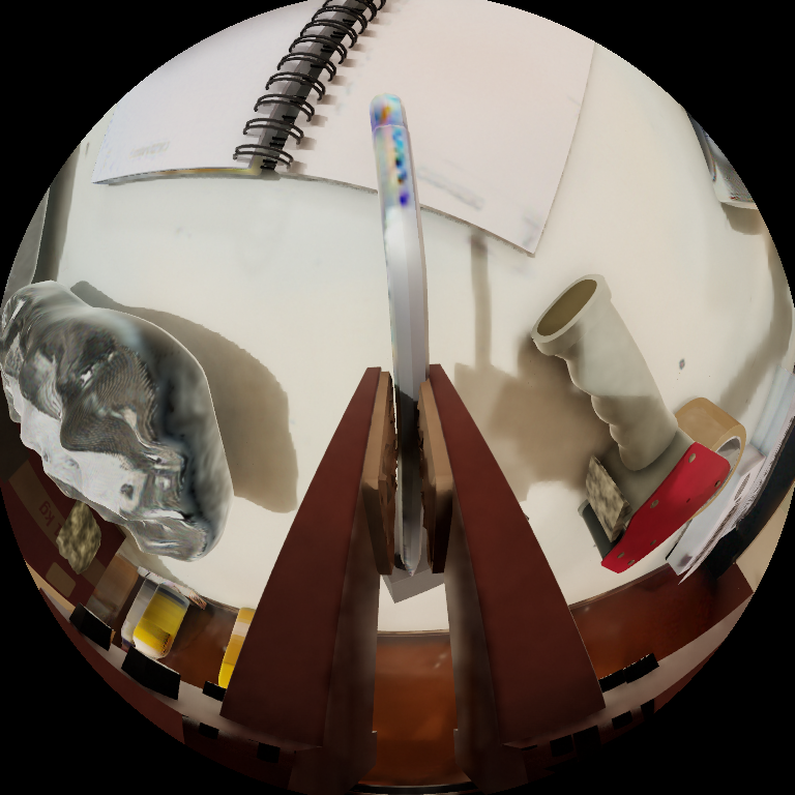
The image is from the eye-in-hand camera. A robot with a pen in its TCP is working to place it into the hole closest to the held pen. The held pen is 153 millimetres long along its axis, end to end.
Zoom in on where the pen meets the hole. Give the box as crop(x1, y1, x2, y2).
crop(350, 520, 460, 630)
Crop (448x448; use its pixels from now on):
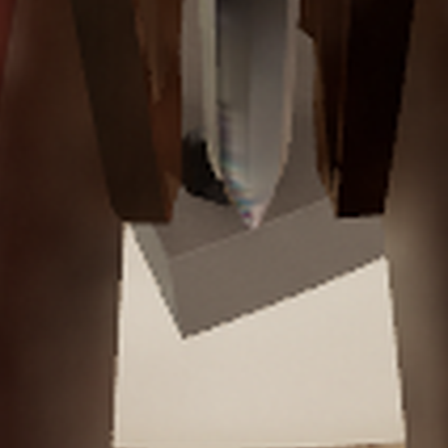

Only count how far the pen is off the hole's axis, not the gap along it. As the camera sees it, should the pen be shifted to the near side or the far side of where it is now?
the far side

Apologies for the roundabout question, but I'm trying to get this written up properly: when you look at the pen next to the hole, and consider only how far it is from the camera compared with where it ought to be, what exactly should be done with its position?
Move it farther from the camera

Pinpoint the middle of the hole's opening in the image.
(226, 160)

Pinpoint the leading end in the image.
(252, 223)

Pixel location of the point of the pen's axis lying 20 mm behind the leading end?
(248, 126)

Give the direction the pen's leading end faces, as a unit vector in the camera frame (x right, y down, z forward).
[0.05, 0.90, 0.44]

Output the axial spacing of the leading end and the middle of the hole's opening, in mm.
1.0

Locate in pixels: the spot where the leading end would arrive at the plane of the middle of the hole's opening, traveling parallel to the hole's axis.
(252, 227)

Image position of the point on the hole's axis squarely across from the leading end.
(225, 156)

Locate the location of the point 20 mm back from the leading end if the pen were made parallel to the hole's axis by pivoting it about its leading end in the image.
(247, 127)
